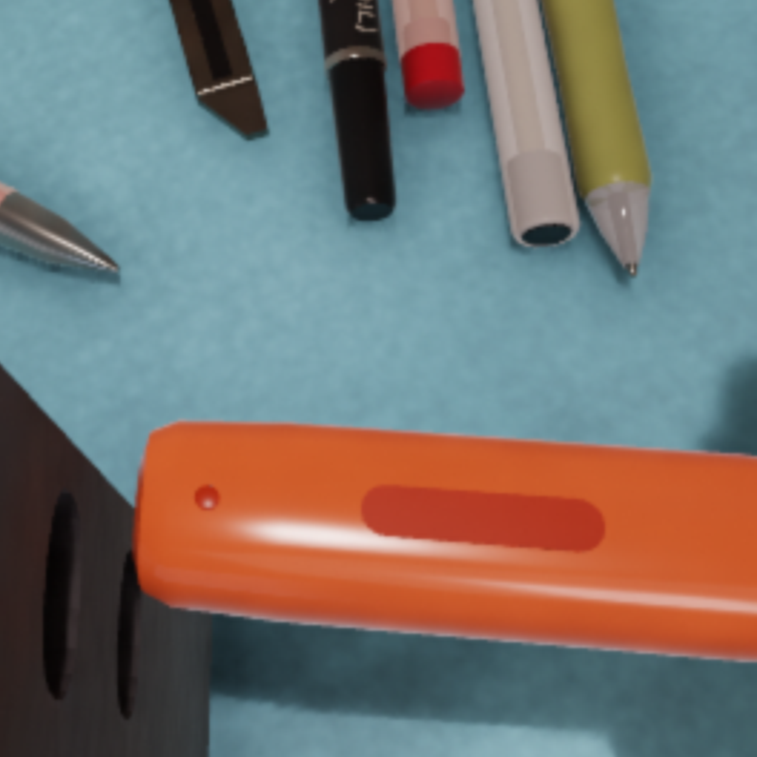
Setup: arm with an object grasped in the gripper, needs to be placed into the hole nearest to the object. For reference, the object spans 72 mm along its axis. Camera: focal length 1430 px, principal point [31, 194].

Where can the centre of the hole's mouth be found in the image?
[63, 593]

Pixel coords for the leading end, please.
[139, 509]

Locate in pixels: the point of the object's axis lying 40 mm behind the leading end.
[643, 549]

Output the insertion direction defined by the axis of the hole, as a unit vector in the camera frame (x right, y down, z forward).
[-0.97, 0.02, 0.24]

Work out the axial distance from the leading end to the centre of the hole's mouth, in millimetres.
6.0 mm

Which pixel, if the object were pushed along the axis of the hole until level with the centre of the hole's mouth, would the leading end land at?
[70, 507]

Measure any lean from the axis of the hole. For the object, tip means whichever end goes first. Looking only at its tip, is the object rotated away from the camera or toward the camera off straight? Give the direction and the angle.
Toward the camera, 3°

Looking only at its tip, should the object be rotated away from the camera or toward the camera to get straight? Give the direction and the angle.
Away from the camera, 3°

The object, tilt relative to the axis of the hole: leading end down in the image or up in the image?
up

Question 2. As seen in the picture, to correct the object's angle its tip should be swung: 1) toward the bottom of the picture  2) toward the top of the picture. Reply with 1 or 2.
1

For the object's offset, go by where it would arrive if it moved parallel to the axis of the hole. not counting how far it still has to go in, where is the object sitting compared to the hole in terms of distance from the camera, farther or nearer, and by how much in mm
farther, 1.7 mm

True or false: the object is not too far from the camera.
False
